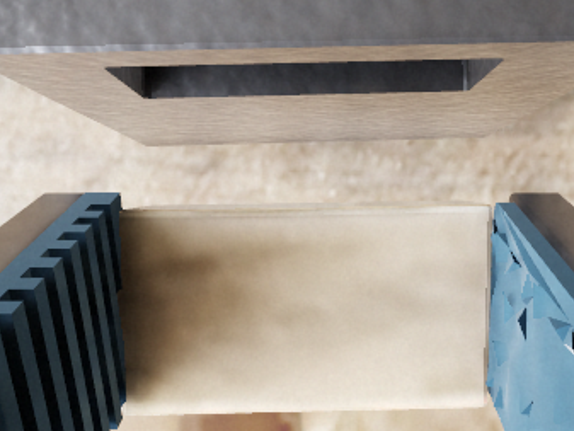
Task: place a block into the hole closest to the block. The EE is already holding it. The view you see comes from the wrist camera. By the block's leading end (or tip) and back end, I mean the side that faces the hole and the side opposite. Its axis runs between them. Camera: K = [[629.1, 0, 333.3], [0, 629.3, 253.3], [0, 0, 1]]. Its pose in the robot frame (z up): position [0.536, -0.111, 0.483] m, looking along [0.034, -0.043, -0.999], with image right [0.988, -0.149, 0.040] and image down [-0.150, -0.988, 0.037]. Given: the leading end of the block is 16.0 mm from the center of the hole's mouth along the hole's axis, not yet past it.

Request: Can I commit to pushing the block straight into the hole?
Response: No. Tilt the block's back end 5° toward the camera, pivoting on its leading end. Shift the block 0.003 m away from the camera. Then push it straight in.
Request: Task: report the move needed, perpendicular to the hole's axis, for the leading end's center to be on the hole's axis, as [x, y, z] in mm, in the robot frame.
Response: [0.7, -0.1, -3.0]
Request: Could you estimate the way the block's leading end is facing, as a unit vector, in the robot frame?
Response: [0.12, 0.99, 0.08]
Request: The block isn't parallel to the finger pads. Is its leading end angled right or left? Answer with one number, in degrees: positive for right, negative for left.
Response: -1
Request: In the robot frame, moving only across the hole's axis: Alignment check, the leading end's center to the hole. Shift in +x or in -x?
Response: +x
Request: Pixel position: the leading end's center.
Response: [304, 203]
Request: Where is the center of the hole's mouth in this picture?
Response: [306, 80]
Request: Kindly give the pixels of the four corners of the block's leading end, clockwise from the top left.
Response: [109, 210], [147, 204], [466, 197], [494, 202]
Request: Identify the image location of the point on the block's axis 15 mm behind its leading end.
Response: [308, 320]
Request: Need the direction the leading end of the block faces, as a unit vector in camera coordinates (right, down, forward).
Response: [-0.02, -0.99, -0.12]
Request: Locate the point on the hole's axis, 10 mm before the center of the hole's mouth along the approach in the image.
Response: [309, 158]
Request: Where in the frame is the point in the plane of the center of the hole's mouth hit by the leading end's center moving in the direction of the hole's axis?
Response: [300, 74]
